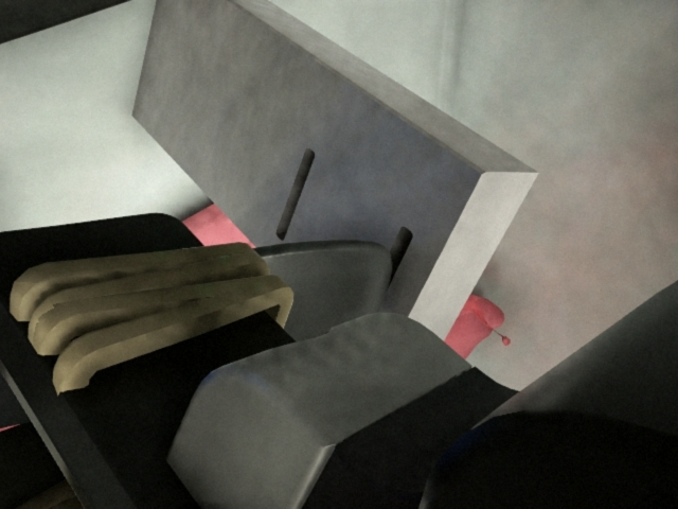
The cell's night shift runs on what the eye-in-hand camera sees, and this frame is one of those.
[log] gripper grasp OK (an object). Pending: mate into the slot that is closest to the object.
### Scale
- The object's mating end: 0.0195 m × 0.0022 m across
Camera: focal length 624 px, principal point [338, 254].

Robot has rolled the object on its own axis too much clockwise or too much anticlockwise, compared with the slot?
anticlockwise
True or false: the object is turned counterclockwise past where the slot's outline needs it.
True
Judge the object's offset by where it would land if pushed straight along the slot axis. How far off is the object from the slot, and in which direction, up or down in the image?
1.5 mm down
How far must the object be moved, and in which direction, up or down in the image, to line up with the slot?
1.5 mm up
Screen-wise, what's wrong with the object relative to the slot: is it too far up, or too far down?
It's too far down on the screen.
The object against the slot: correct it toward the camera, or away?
away
